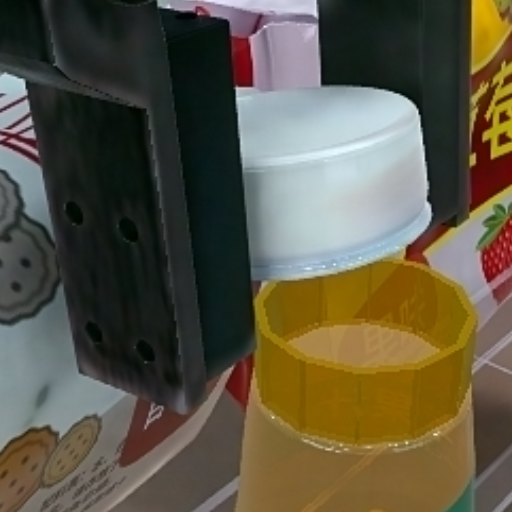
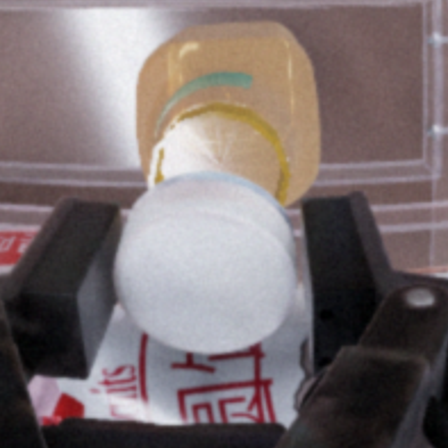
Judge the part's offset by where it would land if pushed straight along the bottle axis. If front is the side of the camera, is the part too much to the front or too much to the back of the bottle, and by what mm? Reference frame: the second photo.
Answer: Too much to the back, 14 mm.
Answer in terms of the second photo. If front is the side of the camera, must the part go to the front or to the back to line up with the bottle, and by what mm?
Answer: To the front, 14 mm.
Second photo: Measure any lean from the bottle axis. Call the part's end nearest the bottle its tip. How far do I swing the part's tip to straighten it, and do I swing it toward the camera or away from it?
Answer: 11.9°, away from the camera
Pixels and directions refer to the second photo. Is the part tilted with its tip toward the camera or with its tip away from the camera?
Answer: It's tilted 11.9° with its tip toward the camera.
